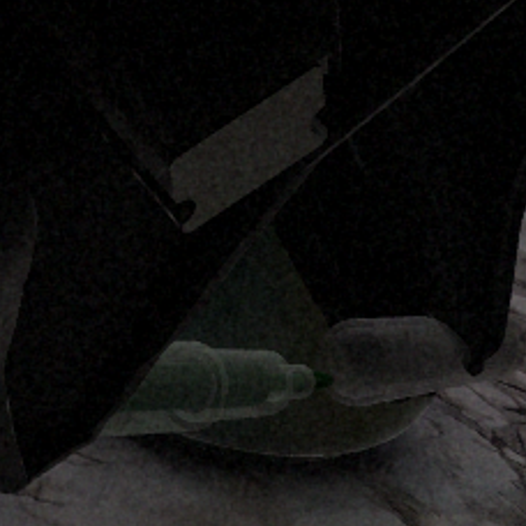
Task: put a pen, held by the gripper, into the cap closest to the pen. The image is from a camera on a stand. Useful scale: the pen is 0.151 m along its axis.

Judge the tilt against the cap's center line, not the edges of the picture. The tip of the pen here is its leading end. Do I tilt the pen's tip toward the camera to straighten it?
No.

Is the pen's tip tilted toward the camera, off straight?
Yes.

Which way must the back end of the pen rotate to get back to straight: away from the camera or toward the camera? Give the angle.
Toward the camera, 4°

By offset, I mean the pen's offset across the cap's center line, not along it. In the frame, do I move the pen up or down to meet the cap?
up

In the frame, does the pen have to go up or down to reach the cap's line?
It has to go up in the frame.

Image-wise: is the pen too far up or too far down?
Too far down

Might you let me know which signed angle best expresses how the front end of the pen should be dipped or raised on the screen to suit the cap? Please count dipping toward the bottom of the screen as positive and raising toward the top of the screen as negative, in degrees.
-3°

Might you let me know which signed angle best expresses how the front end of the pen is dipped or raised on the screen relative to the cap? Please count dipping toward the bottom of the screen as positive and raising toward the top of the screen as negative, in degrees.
+3°

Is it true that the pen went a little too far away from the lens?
Yes

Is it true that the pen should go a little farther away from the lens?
No

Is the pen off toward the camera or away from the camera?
away from the camera
